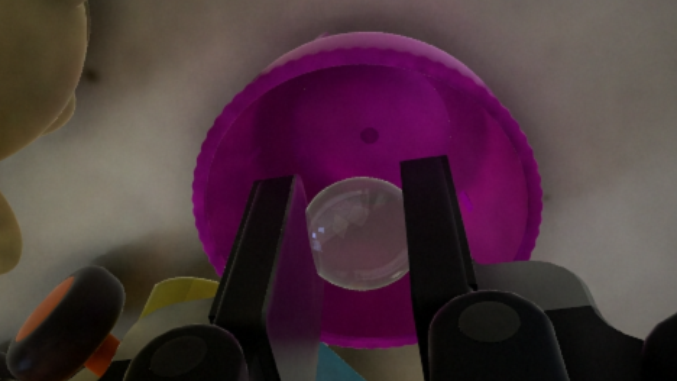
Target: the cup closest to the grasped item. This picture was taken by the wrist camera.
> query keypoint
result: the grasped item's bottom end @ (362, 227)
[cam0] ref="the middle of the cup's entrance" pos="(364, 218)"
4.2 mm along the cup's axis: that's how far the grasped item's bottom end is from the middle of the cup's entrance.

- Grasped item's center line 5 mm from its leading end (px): (361, 241)
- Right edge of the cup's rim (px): (527, 228)
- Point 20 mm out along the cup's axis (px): (360, 292)
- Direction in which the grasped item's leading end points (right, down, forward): [0.07, -0.33, 0.94]
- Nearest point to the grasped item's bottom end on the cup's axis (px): (363, 231)
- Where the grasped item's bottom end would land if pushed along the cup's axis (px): (363, 214)

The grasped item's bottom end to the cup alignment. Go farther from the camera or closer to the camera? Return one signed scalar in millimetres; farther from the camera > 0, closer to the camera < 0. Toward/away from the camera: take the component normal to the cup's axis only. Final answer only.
0.8

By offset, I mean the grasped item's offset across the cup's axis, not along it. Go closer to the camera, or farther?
Farther.

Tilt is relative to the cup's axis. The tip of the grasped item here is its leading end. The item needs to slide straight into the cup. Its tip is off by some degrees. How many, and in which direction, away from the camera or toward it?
8 degrees, away from the camera.

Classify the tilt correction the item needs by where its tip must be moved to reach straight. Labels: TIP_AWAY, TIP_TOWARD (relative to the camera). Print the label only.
TIP_TOWARD
